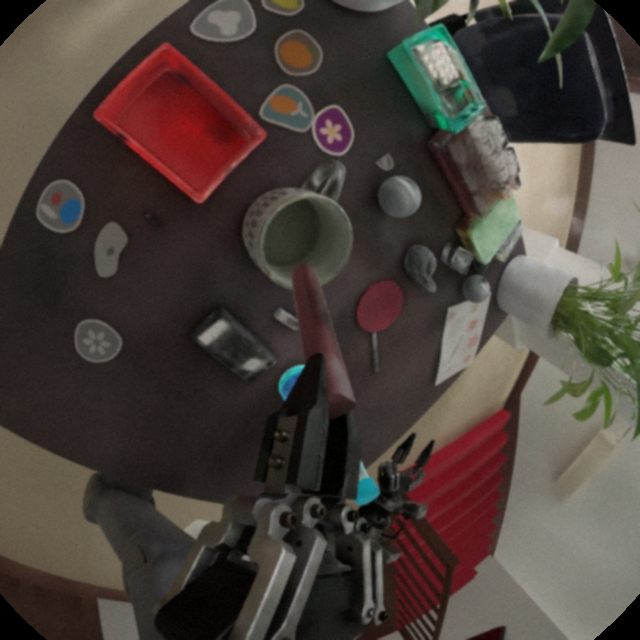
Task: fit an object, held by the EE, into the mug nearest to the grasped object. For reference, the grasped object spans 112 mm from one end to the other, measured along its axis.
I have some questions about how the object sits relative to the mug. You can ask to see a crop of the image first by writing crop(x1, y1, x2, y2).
crop(160, 150, 420, 410)
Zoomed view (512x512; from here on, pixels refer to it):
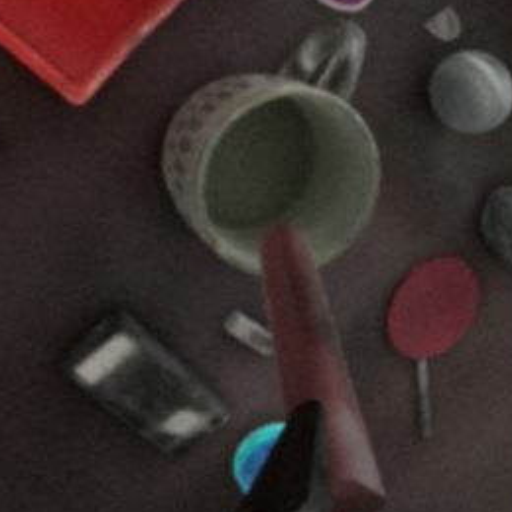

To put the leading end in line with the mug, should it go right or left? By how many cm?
right, 2.97 cm

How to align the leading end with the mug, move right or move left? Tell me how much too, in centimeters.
right, 2.97 cm

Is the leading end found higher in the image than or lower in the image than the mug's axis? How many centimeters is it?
lower, 0.29 cm

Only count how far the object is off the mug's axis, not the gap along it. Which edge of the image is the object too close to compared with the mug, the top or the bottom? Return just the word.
bottom

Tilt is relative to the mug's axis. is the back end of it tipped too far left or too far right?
left

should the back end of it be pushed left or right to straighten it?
right

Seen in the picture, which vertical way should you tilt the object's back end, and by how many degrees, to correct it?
Up, 8°

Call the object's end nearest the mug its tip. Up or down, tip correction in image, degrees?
Down 8°

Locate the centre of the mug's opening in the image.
[293, 186]

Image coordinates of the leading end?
[283, 244]

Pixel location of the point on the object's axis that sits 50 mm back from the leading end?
[302, 328]

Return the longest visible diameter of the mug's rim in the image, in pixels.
183 px

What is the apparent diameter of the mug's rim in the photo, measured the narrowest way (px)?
163 px

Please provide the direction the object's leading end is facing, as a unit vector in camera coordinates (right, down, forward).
[-0.16, -0.61, 0.77]

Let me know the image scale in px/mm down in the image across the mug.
2.0

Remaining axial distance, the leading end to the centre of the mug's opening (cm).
6.53 cm

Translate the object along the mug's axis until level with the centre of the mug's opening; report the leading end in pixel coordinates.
[233, 199]

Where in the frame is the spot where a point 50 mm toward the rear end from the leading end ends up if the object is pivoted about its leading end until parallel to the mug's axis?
[345, 301]
